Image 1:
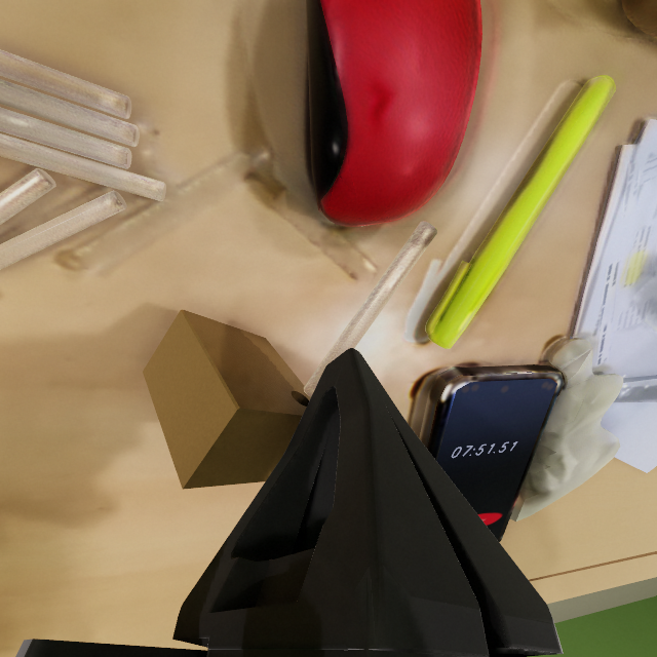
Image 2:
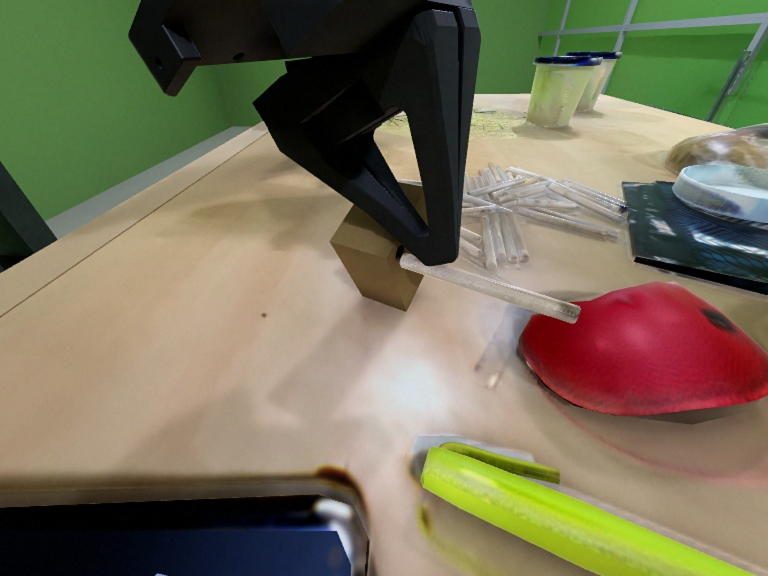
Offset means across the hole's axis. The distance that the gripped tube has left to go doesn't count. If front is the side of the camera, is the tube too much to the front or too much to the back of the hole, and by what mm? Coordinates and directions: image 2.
Too much to the front, 1.4 mm.
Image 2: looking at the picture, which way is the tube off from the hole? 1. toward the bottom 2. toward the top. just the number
1
